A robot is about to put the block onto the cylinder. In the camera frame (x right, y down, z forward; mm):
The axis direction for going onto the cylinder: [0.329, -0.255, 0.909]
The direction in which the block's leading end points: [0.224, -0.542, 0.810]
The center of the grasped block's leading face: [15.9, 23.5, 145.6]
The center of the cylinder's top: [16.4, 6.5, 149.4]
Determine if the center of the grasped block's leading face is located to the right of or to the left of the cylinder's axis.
Right
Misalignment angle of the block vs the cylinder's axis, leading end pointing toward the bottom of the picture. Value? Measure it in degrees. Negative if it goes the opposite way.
-18
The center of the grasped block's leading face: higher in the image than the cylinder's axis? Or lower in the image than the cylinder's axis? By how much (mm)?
15.3 mm lower
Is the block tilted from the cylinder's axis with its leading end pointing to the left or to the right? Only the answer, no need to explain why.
Left
